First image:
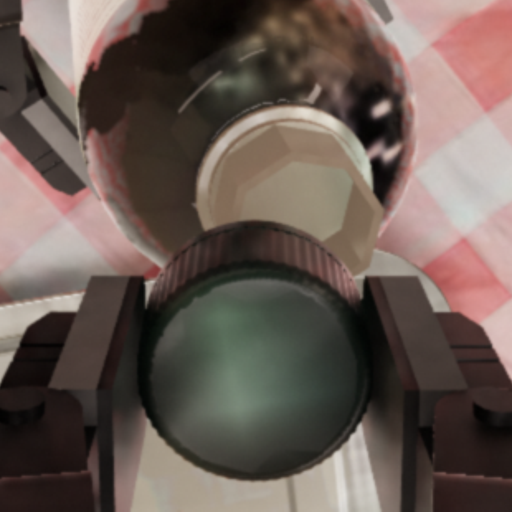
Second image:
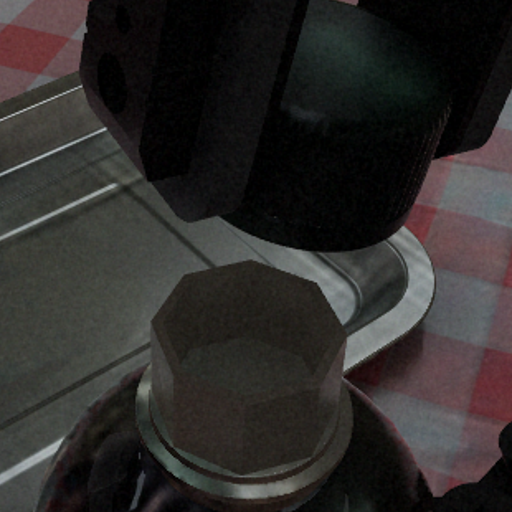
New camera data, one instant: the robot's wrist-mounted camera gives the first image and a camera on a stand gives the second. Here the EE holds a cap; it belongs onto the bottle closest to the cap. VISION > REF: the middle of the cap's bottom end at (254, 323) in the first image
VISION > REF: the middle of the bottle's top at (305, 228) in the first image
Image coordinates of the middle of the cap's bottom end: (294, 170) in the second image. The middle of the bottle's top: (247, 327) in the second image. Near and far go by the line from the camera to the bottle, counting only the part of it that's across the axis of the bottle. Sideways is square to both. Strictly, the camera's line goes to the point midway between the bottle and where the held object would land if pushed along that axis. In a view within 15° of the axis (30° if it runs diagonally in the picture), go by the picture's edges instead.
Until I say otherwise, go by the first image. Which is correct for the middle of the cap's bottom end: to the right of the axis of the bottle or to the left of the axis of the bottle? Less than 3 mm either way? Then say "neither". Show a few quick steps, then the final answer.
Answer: Leading end at (254, 323), bottle at (305, 228)
Gap along the axis ≈ 16.6 mm
Pushed straight on, it lands at (236, 272)
Its miss has a component of 80.8 px to the left
Scale that way ≈ 6.71 px/mm
Offset = 80.8 / 6.71 = 12.0 mm
=> left
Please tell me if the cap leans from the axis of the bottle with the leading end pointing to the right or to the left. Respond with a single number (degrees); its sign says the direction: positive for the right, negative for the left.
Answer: 7
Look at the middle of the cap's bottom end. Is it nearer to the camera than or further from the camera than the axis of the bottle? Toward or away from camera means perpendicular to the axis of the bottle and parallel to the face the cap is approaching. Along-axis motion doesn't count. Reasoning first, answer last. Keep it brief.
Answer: The first image: leading end at (254, 323), bottle at (305, 228)
The second image: leading end at (294, 170), bottle at (247, 327)
Let g be the gap along the axis, d the offset away from the first image's camera, and s the offset to the right in the first image
s ≈ -12.0 mm
In the first image it looks 8.1 mm out along the axis: 0.43 g + 0.9 d + 0.07 s = 8.1
In the second image it looks 19.5 mm out along the axis: 0.68 g + 0.39 d - 0.62 s = 19.5
Solving: g = 16.6 mm, d = 2.0 mm
=> further
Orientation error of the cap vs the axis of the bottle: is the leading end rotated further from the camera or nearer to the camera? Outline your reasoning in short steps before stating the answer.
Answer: Leading end at (254, 323)
10 mm back along its center line: (255, 354)
If it were straight, that would be at (267, 359)
The difference has a component of 9.1 px nearer to the camera
At about 6.87 px/mm, that's 9.1 / 6.87 = 1.3 mm
Its tail end leans asin(1.3 / 10) = 7° that way, so its leading end points further from the camera
=> further
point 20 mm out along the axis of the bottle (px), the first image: (335, 286)
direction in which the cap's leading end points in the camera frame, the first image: [0.01, -0.22, 0.98]
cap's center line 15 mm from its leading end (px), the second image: (325, 71)
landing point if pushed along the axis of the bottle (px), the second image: (286, 267)
